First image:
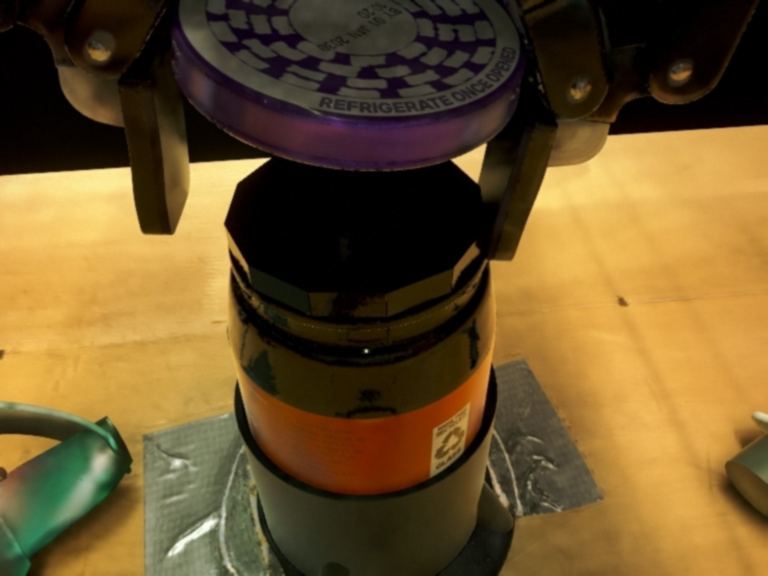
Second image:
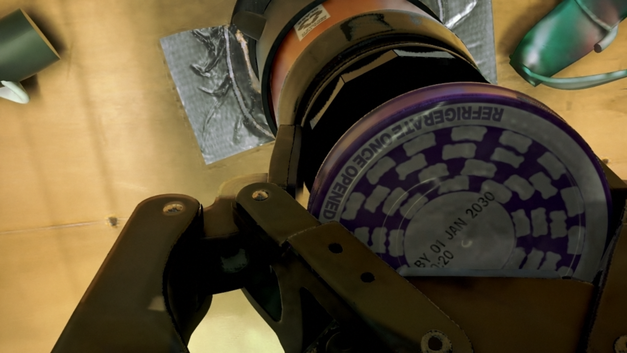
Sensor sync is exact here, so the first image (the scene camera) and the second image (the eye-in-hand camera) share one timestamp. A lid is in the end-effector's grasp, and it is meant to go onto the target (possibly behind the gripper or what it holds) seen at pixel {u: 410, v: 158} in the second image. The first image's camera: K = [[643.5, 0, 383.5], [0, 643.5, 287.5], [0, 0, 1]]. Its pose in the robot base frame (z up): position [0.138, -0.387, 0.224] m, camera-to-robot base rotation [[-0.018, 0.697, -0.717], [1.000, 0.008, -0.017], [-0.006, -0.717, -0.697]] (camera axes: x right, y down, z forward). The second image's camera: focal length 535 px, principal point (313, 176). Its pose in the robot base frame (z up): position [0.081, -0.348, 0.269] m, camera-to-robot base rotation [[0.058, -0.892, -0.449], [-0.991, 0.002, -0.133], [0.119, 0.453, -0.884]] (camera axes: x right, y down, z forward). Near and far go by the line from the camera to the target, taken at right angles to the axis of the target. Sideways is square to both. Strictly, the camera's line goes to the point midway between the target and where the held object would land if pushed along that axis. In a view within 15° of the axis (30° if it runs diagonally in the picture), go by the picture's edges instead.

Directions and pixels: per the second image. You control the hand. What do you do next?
Tilt the lid's tail end 3° right and 9° to the far side, pivoting on its leading end. Move the lid 0.9 mm right and 1.2 mm to the near side. Then push it straight on.
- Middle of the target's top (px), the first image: (356, 203)
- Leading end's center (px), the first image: (350, 60)
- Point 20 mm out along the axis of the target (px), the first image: (352, 126)
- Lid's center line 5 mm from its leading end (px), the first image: (352, 36)
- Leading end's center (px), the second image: (450, 225)
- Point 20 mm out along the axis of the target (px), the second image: (432, 191)
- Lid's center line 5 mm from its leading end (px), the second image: (455, 235)
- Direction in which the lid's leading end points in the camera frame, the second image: [0.01, -0.36, 0.93]
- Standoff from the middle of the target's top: 33.6 mm
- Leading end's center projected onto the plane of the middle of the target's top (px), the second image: (409, 163)
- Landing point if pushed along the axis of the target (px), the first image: (356, 199)
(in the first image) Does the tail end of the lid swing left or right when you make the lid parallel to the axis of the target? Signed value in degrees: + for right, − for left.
-7
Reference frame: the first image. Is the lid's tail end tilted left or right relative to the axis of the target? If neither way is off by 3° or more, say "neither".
Right
